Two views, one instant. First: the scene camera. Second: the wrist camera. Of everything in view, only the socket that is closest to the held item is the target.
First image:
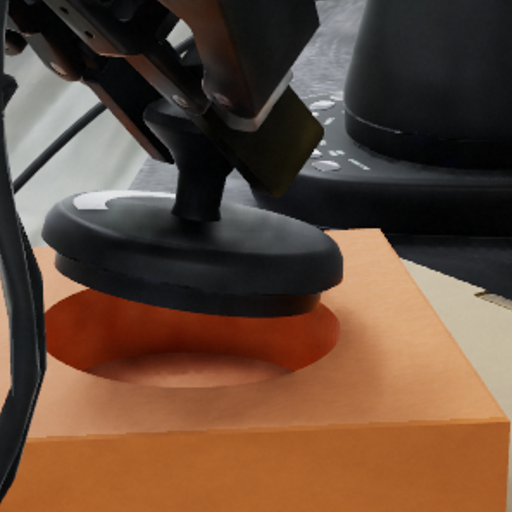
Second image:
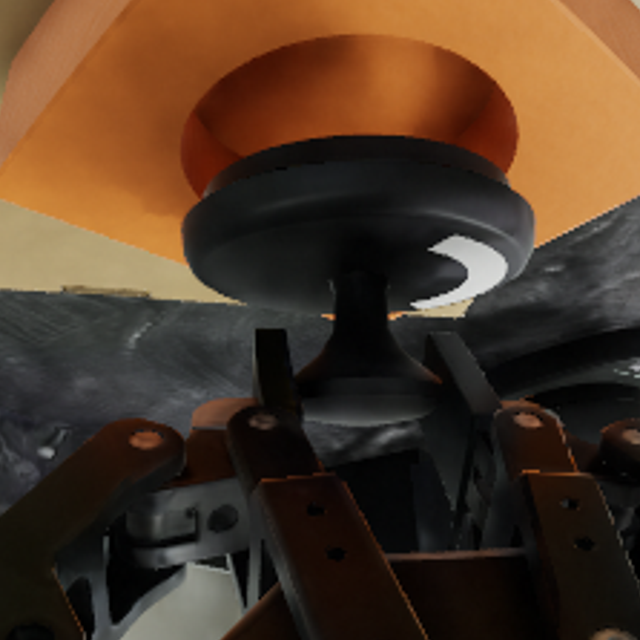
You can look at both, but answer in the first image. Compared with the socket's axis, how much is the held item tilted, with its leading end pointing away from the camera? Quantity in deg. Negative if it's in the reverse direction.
-8
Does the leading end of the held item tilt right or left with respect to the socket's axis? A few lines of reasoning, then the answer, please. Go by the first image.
Leading end at (185, 281)
30 mm back along its center line: (203, 166)
If it were straight, that would be at (183, 169)
The difference has a component of 19.9 px right
At about 4.07 px/mm, that's 19.9 / 4.07 = 4.9 mm
Its tail end leans asin(4.9 / 30) = 9° that way, so its leading end points left
Answer: left
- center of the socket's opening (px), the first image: (185, 326)
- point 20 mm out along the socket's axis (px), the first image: (184, 254)
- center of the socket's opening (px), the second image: (350, 158)
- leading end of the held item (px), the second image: (357, 204)
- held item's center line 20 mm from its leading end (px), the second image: (360, 293)
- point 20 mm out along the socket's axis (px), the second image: (357, 232)
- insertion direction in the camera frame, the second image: [0.00, -0.90, 0.44]
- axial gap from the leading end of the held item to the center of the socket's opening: 12.4 mm
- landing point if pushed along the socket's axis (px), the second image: (353, 159)
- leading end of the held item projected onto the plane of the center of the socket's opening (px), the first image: (185, 325)
